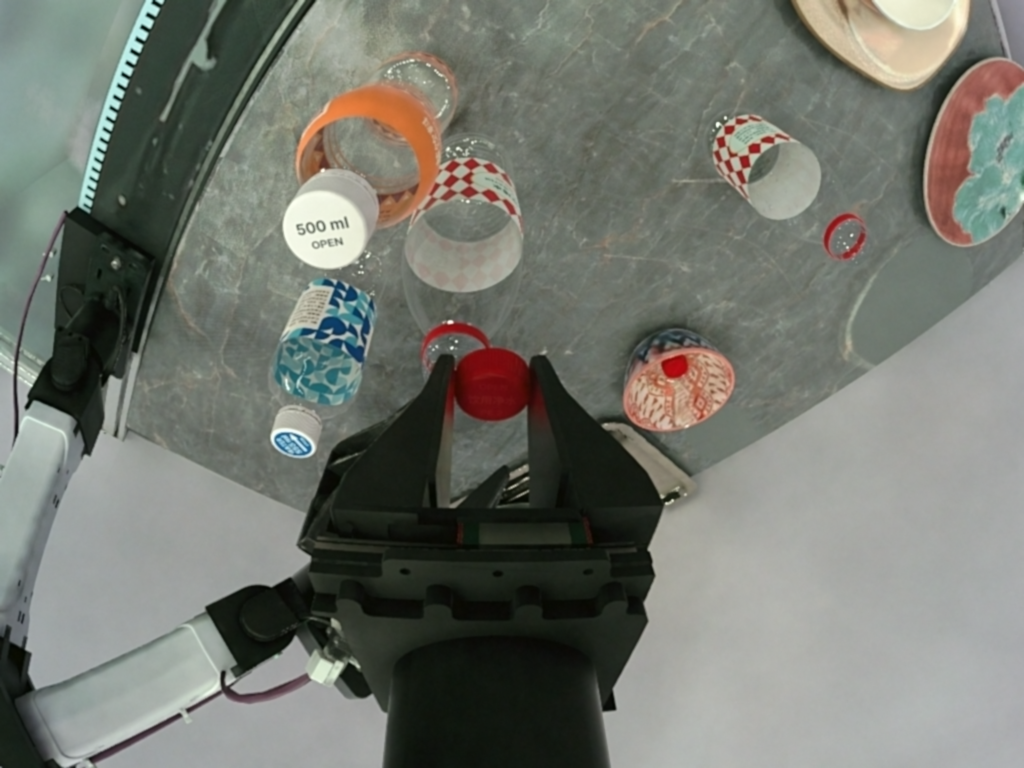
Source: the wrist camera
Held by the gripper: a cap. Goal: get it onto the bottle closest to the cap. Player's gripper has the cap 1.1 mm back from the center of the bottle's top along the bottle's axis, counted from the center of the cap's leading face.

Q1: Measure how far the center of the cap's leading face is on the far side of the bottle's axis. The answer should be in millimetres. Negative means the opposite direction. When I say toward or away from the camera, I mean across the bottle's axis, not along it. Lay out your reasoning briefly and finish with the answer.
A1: Leading end at (492, 375), bottle at (454, 378)
Gap along the axis ≈ 1.1 mm
Pushed straight on, it lands at (492, 373)
Its miss has a component of 6.0 px closer to the camera
Scale that way ≈ 1.82 px/mm
Offset = 6.0 / 1.82 = 3.3 mm
So: -3.3
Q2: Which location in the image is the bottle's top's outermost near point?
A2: (454, 355)
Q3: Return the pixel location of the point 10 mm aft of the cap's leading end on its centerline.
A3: (492, 394)
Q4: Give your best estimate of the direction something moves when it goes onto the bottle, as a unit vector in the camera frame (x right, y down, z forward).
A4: [-0.04, -0.72, 0.69]
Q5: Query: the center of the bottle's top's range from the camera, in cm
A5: 18.6 cm
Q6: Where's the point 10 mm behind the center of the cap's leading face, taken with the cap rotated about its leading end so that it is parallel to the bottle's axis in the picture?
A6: (492, 394)
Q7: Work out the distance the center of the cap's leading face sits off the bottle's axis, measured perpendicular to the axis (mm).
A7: 14.8 mm
